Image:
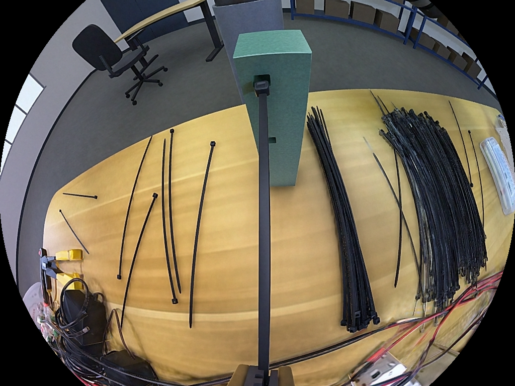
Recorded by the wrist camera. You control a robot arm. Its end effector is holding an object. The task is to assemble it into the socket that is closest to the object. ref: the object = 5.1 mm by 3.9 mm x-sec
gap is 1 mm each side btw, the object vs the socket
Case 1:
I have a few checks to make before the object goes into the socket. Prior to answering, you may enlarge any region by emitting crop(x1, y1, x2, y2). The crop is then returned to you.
crop(220, 60, 320, 160)
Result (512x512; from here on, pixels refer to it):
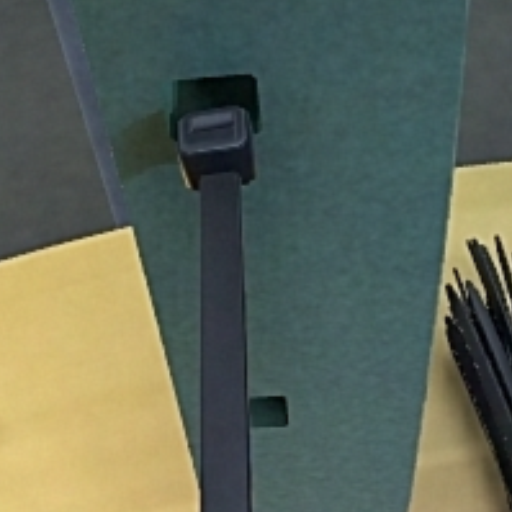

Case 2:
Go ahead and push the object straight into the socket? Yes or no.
No. Turn the object 5 deg clockwise, as seen from its tail end. Then guide it straight in.

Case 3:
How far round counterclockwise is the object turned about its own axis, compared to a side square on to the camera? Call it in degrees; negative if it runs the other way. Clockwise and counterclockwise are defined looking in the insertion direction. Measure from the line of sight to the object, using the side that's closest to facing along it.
11

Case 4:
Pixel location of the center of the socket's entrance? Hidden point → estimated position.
(211, 108)

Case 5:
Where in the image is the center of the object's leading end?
(217, 126)

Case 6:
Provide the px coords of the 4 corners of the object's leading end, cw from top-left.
(176, 112), (246, 101), (256, 141), (188, 151)

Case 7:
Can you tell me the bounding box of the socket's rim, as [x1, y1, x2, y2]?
[158, 73, 262, 141]

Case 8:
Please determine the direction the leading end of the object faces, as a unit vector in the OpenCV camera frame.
[0.00, -0.95, 0.31]

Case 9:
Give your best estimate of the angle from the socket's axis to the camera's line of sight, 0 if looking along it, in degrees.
35 deg

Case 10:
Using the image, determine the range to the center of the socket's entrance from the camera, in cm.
7.3 cm

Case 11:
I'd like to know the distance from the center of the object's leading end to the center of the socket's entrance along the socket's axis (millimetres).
2.5 mm

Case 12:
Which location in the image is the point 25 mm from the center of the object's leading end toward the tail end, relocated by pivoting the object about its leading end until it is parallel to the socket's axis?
(217, 386)

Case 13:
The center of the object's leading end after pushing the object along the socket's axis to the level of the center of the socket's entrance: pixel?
(216, 108)
